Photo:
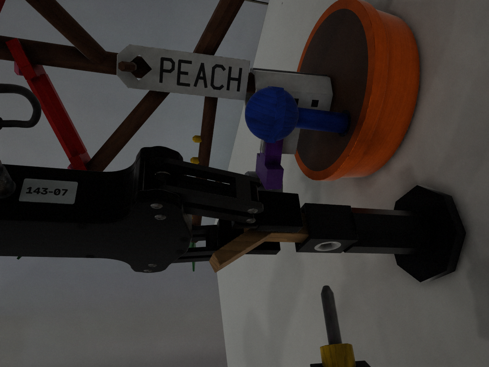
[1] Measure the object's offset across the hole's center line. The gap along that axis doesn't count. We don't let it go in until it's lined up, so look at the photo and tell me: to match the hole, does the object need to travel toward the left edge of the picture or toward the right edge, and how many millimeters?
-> Toward the right edge, 4.5 mm
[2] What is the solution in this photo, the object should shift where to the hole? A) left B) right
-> B
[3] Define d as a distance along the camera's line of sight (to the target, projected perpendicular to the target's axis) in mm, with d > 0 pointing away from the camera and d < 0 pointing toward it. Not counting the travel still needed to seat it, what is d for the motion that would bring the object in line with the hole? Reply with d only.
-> -2.9
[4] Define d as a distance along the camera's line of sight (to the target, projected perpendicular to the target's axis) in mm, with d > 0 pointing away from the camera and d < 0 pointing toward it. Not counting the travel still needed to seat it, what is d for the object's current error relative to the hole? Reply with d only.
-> 2.9
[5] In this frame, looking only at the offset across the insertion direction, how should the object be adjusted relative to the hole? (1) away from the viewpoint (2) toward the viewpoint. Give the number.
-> 2
